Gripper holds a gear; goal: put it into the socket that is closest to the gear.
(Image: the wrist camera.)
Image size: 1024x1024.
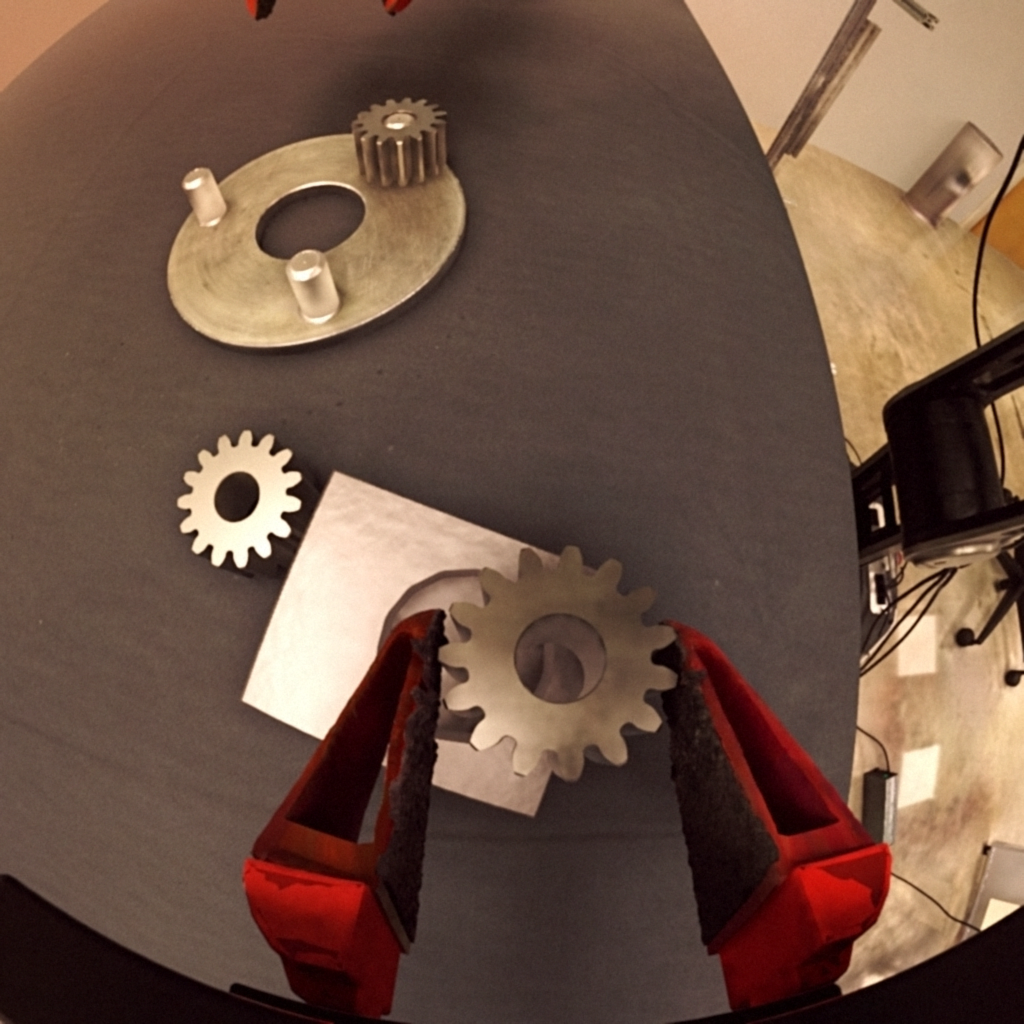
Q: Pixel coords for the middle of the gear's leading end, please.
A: (549, 677)

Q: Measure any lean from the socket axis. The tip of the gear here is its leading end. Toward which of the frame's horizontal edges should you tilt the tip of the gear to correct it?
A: Toward the top edge

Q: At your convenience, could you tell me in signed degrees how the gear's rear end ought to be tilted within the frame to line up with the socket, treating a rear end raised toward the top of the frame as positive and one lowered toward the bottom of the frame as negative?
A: -11°

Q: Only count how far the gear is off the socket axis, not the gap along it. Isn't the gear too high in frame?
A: No

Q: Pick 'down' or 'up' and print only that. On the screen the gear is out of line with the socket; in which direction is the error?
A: down

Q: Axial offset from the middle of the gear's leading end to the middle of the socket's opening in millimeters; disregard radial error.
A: Hard to tell from nearly end-on: roughly 5 to 18 mm. A side view would settle it.

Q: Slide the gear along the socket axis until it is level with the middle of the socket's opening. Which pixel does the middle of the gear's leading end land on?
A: (540, 673)

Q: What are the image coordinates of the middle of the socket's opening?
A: (465, 656)

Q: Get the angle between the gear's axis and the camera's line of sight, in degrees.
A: 9°

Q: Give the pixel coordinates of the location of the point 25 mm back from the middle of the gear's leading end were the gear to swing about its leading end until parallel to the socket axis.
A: (574, 686)

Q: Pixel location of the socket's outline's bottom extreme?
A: (465, 744)

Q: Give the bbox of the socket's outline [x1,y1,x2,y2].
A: [377, 569, 553, 743]

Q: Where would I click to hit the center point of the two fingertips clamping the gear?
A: (551, 645)

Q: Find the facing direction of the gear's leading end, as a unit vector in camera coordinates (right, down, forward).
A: [-0.01, 0.44, 0.90]

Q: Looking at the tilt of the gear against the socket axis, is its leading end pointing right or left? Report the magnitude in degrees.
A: right, 5°

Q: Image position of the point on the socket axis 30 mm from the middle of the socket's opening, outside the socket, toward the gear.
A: (466, 661)

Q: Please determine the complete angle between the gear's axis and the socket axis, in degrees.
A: 13°
